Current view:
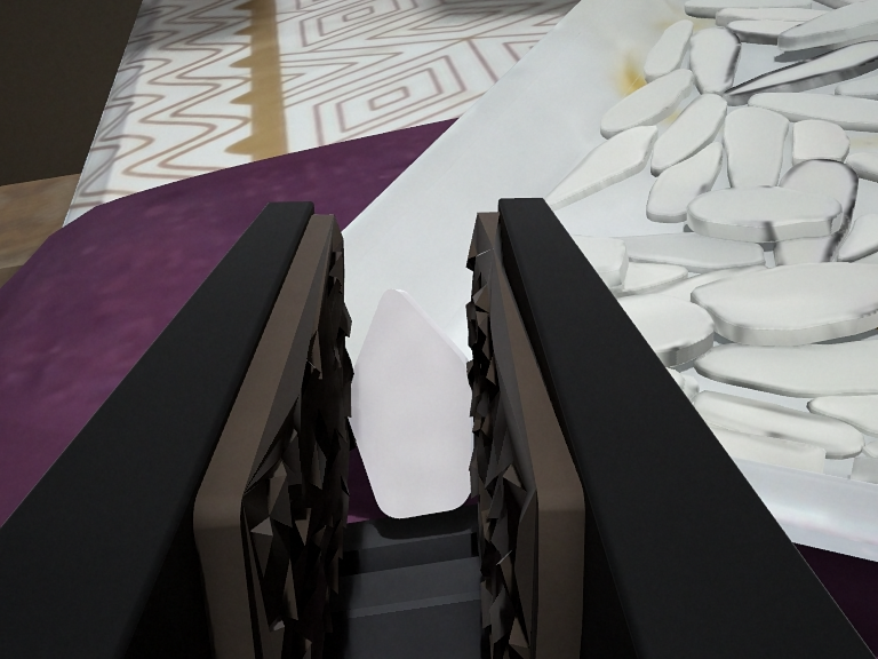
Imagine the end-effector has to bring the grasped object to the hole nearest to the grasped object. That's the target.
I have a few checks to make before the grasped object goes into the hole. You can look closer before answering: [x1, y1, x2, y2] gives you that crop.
[170, 90, 690, 610]
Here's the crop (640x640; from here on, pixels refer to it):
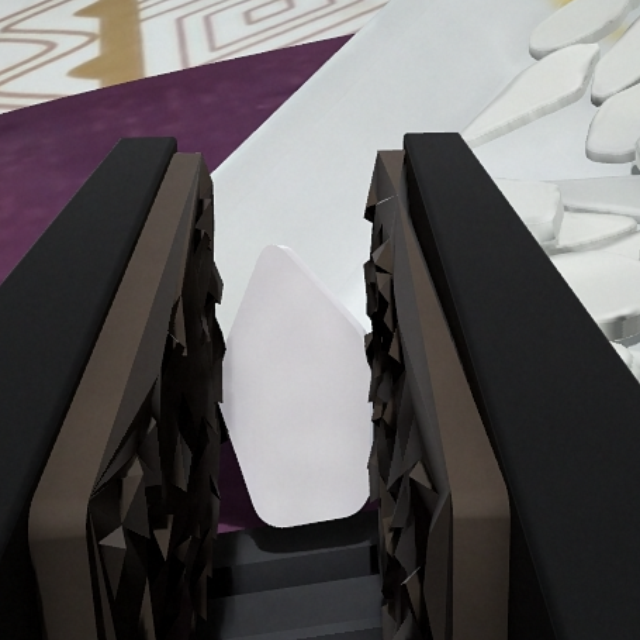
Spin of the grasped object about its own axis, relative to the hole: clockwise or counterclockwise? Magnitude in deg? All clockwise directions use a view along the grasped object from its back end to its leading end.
clockwise, 8°
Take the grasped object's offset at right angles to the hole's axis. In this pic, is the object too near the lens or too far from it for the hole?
Too far
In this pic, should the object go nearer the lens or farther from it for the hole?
Nearer
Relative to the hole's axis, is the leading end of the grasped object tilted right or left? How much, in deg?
left, 1°
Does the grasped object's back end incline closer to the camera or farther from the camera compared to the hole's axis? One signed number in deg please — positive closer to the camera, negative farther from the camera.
-7
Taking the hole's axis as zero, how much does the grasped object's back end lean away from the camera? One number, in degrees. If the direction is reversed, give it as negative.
7
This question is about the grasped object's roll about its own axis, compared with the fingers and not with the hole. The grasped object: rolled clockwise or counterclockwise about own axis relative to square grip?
clockwise
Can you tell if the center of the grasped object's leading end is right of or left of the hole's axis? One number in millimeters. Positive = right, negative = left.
3.2
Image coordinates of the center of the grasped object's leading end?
(318, 518)
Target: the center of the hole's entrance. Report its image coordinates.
(284, 572)
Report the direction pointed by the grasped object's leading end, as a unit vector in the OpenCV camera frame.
[0.14, 0.99, 0.00]
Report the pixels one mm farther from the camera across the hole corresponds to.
4.9
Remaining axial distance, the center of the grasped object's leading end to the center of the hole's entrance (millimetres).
2.5 mm
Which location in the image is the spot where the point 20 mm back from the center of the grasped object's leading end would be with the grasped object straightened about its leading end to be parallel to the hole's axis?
(276, 263)
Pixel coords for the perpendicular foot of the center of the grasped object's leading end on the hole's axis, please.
(279, 540)
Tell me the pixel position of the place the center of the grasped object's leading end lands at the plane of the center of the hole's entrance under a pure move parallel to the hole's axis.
(323, 549)
